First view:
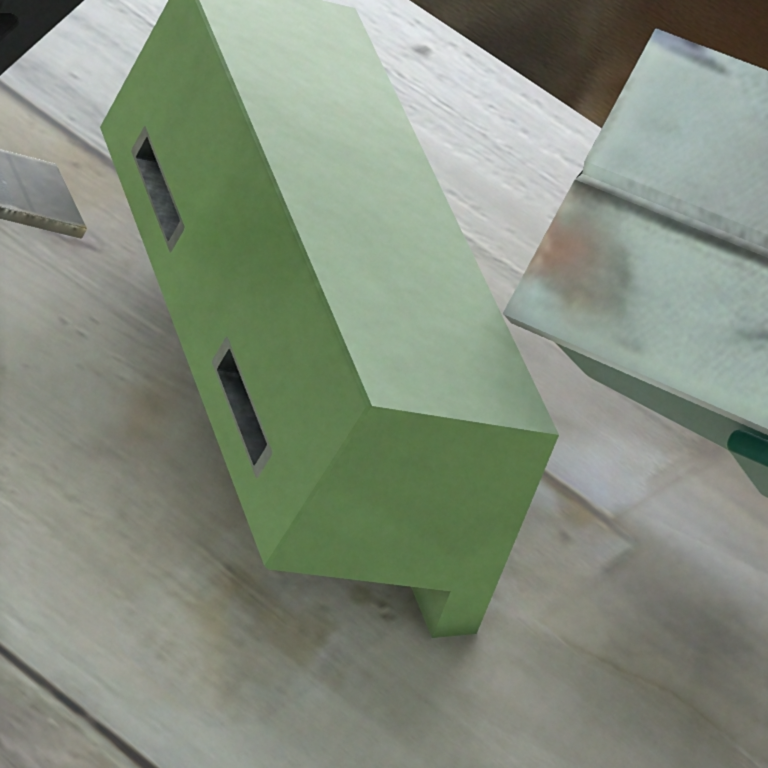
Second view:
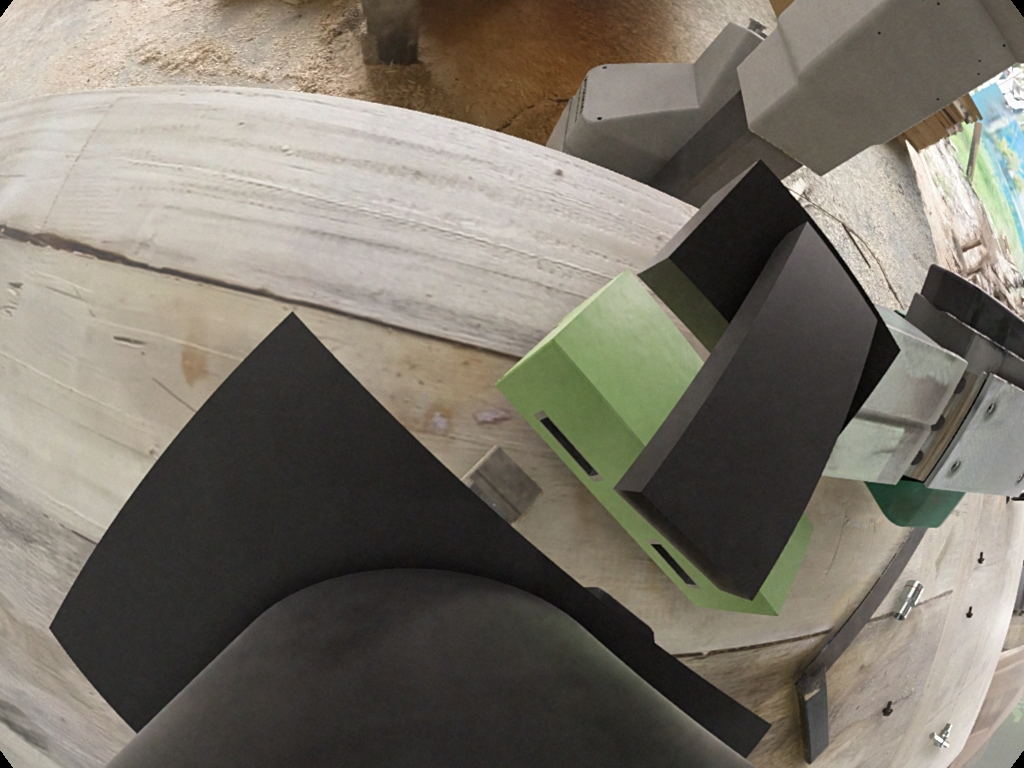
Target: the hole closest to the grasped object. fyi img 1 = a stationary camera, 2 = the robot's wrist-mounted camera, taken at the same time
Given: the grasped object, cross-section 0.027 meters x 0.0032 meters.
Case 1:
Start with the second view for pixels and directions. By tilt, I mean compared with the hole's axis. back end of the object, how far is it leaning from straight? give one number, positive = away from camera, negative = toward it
-3.8°
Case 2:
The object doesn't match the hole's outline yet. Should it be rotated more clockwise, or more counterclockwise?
It should be rotated more clockwise.
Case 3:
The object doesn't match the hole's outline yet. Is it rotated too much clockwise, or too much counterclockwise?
It's rotated too much counterclockwise.
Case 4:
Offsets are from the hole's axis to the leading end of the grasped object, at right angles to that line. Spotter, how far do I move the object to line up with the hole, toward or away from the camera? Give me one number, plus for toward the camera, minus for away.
+10.8 mm
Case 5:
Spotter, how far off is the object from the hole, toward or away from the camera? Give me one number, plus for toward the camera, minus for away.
-10.8 mm
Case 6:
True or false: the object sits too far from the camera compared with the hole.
True
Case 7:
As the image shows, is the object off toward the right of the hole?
No
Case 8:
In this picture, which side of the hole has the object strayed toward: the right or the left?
It has strayed toward the left.
